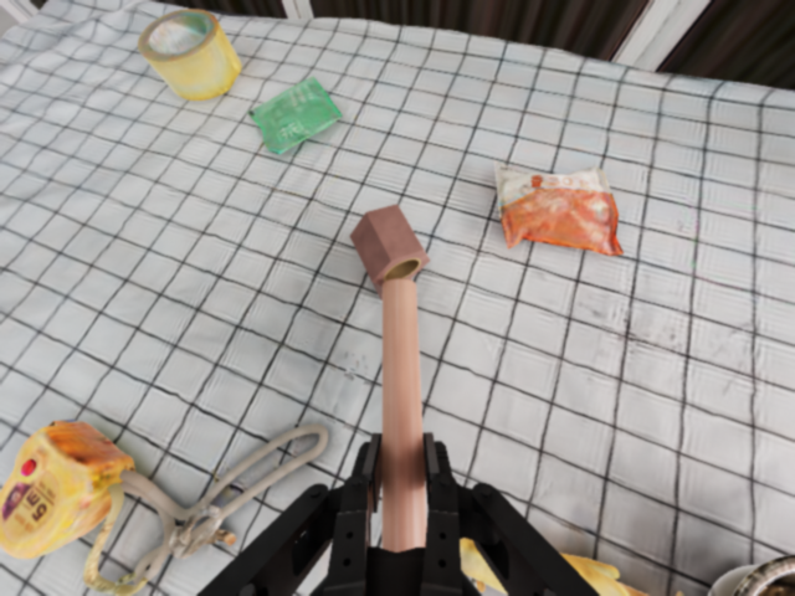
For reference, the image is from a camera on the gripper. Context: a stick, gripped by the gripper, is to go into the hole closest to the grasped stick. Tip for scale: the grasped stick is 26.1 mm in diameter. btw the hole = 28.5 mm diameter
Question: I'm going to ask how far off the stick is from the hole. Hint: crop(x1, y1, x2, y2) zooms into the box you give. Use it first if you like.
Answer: crop(330, 210, 530, 410)
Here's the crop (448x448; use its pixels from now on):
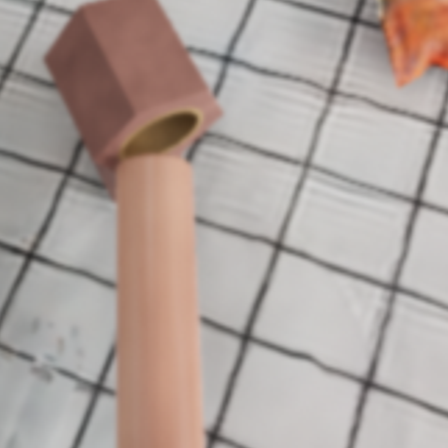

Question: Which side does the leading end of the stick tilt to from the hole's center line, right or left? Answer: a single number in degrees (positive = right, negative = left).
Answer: +24

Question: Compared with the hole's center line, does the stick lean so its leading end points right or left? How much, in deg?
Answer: right, 24°

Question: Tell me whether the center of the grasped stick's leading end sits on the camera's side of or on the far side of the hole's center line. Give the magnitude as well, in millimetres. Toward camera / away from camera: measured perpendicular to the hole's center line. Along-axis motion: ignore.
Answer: Can't tell exactly from this view: probably between 6 mm to the camera's side and 5 mm to the far side. I'd look again from closer, or from another side.

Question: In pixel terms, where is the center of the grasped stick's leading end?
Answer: (154, 167)

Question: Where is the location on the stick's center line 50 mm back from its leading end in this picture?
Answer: (157, 314)

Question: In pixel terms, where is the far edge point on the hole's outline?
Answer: (167, 149)

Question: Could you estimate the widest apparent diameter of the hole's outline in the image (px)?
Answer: 83 px

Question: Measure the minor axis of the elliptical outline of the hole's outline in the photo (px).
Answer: 31 px

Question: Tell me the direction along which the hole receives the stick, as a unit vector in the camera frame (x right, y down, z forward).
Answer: [-0.43, -0.85, 0.29]

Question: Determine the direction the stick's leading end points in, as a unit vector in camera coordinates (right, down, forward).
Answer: [-0.02, -0.95, 0.32]

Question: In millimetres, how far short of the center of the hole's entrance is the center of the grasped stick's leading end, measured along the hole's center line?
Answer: 8 mm

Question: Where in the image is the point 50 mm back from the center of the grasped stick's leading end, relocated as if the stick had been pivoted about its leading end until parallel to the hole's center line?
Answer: (222, 298)

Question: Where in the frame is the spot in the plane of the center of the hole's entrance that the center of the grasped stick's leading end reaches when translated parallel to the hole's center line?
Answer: (143, 147)
